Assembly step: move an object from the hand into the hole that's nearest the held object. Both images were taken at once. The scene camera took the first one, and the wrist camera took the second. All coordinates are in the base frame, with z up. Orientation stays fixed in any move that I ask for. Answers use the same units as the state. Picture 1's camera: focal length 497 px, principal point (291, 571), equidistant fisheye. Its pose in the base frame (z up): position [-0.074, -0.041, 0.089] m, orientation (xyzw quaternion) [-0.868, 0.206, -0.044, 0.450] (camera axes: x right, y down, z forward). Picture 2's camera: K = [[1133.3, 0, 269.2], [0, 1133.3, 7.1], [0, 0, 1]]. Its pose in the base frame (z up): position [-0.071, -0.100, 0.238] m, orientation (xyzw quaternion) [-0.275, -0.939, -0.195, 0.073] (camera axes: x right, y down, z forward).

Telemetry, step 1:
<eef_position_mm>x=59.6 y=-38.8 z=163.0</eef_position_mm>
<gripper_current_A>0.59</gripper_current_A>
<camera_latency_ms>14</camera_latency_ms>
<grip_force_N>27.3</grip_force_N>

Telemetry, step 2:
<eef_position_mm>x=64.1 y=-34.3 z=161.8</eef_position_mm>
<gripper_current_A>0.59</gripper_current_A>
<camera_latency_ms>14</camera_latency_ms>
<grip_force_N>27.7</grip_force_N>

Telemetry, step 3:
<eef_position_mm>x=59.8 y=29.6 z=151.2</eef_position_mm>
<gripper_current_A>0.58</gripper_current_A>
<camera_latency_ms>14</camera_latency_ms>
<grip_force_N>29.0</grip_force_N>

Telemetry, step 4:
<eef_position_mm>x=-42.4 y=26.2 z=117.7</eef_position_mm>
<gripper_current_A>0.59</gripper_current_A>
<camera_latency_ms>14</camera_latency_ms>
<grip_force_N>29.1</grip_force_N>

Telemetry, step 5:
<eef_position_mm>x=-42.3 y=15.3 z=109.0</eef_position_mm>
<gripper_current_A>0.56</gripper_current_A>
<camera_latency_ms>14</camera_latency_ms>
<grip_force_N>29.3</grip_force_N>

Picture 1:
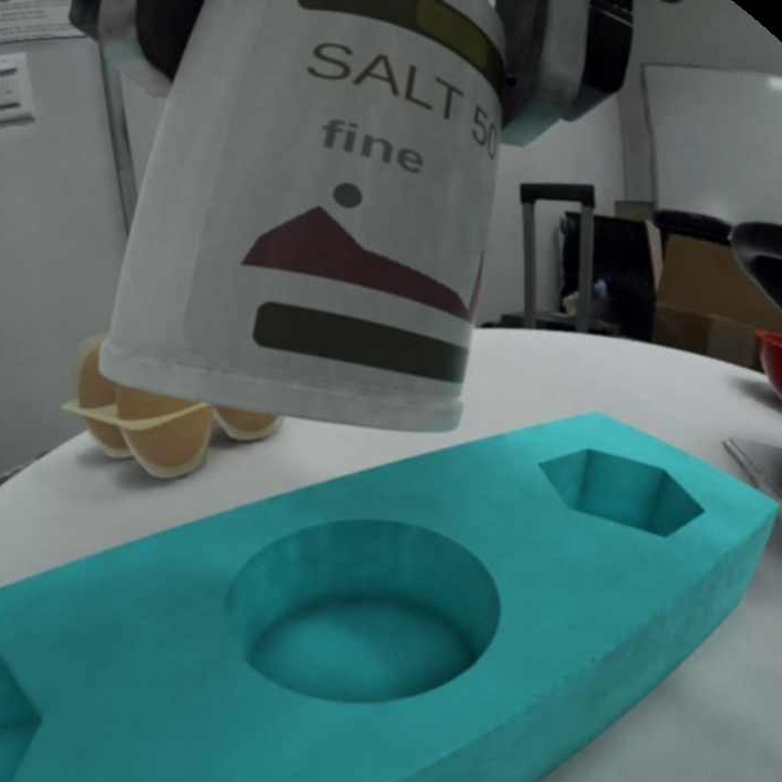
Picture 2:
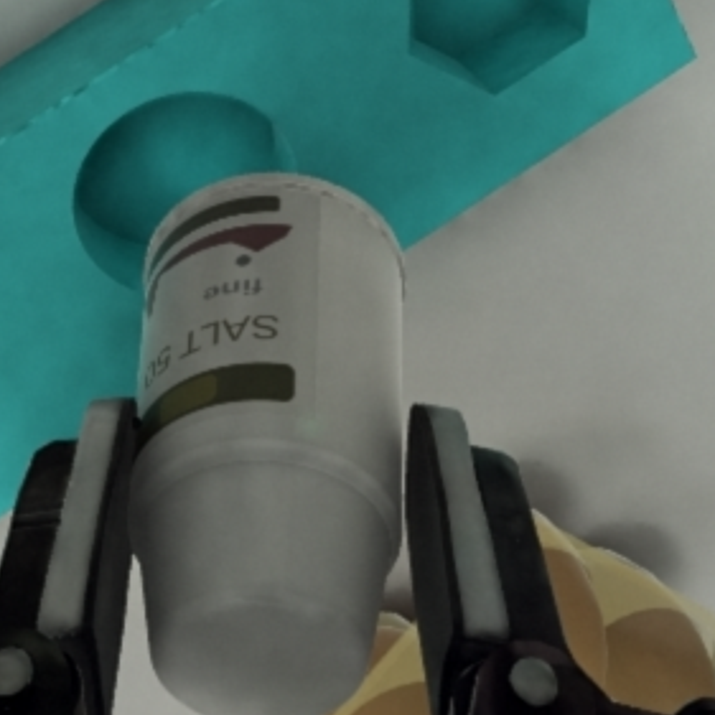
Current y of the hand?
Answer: 15.3

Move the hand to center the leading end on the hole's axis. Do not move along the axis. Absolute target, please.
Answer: x=-33.1 y=13.6 z=109.0

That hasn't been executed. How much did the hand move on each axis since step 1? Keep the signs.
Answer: x=-101.9 y=54.1 z=-54.0

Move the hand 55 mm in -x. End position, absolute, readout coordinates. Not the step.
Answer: x=-97.3 y=15.3 z=109.0
